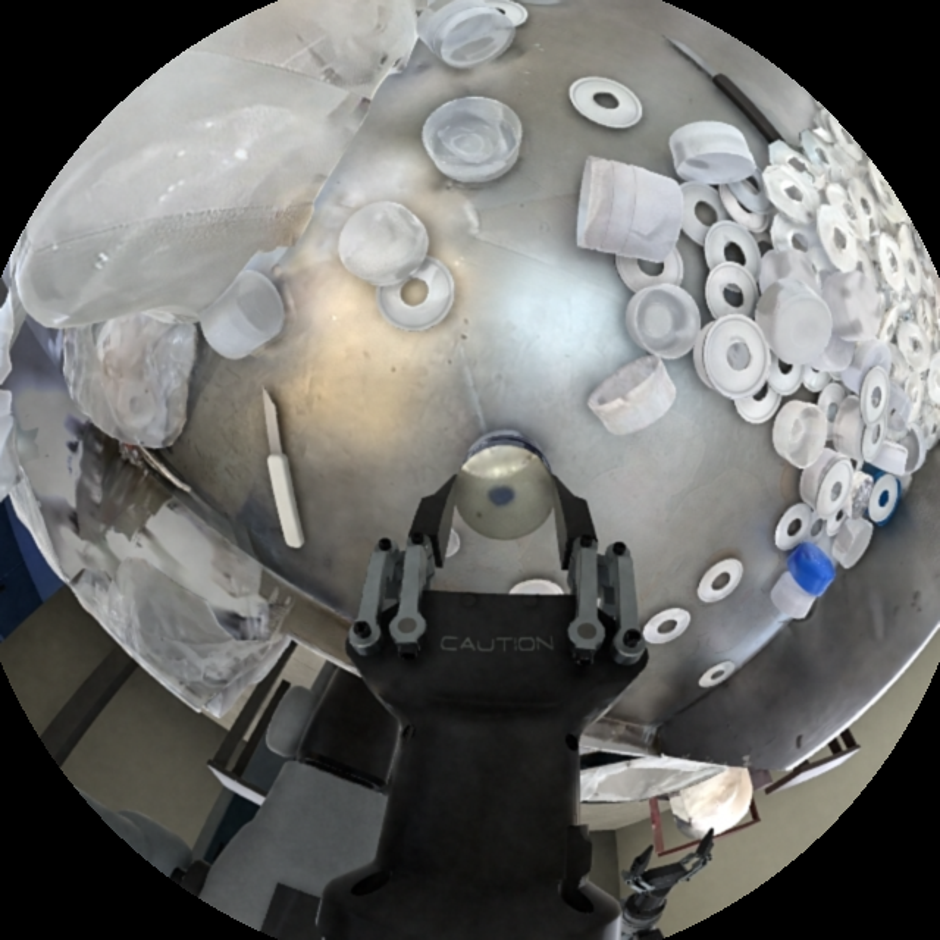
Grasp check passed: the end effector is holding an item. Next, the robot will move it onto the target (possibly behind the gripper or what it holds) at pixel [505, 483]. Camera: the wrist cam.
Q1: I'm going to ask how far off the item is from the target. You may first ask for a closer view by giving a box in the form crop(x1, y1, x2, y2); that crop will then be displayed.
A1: crop(400, 360, 600, 560)
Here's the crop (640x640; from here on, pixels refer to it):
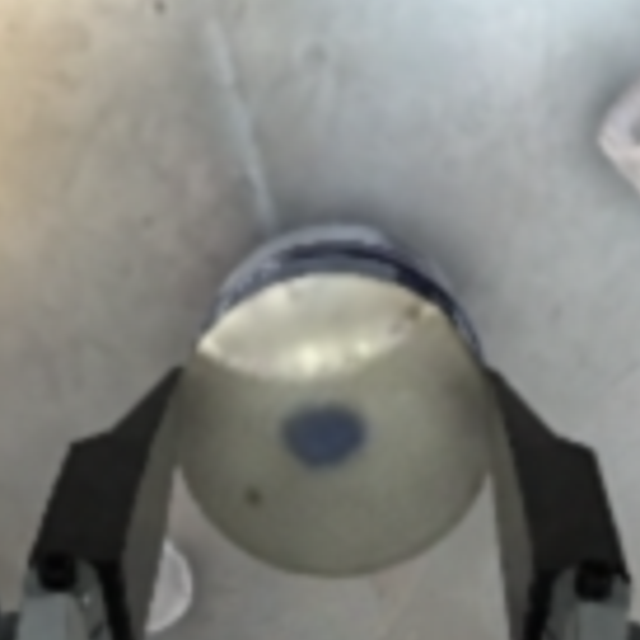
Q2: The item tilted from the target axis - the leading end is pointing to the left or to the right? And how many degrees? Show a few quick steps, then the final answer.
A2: Leading end at [334, 430]
10 mm back along its center line: [333, 452]
If it were straight, that would be at [334, 456]
The difference has a component of 0.4 px to the left
At about 5.89 px/mm, that's 0.4 / 5.89 = 0.1 mm
Its tail end leans asin(0.1 / 10) = 1° that way, so its leading end points to the right
Final answer: 1 degree right
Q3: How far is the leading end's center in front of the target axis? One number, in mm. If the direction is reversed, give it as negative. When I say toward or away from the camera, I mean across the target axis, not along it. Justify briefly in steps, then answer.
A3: Leading end at [334, 430], target at [336, 397]
Gap along the axis ≈ 28.4 mm
Pushed straight on, it lands at [335, 369]
Its miss has a component of 27.7 px toward the viewer
Scale that way ≈ 4.59 px/mm
Offset = 27.7 / 4.59 = 6.0 mm
Final answer: +6.0
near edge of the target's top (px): [338, 248]
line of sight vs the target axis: 24 degrees
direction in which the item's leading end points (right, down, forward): [0.11, -0.31, 0.95]
